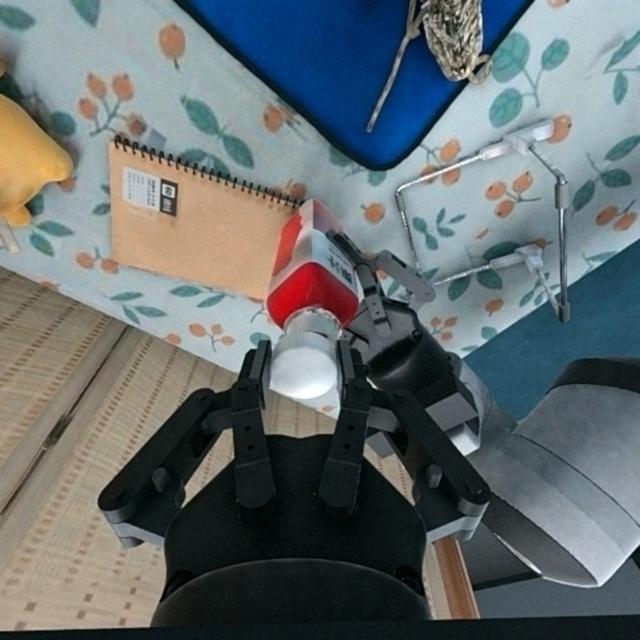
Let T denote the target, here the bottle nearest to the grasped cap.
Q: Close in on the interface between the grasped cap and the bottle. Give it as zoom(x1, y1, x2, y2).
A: zoom(230, 290, 370, 430)
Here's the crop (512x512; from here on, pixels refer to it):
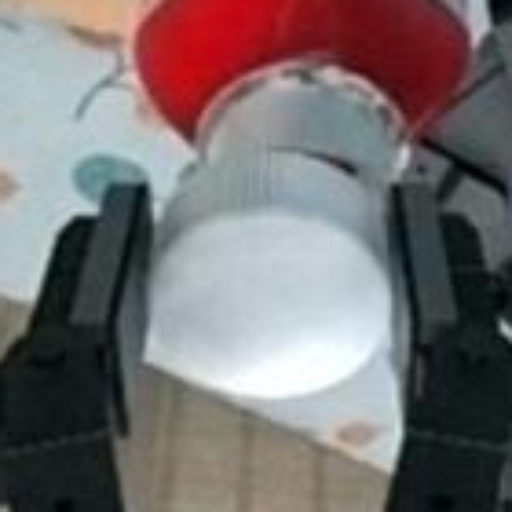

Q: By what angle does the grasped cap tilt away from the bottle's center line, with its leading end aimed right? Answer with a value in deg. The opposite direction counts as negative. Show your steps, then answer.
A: Leading end at [271, 247]
10 mm back along its center line: [270, 284]
If it were straight, that would be at [270, 291]
The difference has a component of 0.2 px left
At about 5.98 px/mm, that's 0.2 / 5.98 = 0.0 mm
Its back end leans asin(0.0 / 10) = 0° that way
So: 0

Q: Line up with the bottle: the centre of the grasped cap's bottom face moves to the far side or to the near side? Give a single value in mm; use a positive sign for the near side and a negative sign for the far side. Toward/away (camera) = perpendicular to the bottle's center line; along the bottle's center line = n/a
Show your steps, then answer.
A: Leading end at [271, 247], bottle at [301, 214]
Gap along the axis ≈ 7.5 mm
Pushed straight on, it lands at [272, 216]
Its miss has a component of 2.3 px to the far side
Scale that way ≈ 3.96 px/mm
Offset = 2.3 / 3.96 = 0.6 mm
So: 0.6

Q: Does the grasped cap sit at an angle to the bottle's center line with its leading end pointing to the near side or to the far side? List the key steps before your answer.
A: Leading end at [271, 247]
10 mm back along its center line: [270, 284]
If it were straight, that would be at [270, 291]
The difference has a component of 6.0 px to the near side
At about 4.0 px/mm, that's 6.0 / 4.0 = 1.5 mm
Its back end leans asin(1.5 / 10) = 9° that way, so its leading end points to the far side
So: far side

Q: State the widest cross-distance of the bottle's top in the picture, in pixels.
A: 184

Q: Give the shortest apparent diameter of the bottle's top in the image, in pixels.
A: 130

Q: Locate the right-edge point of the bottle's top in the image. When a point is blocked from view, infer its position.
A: [394, 215]
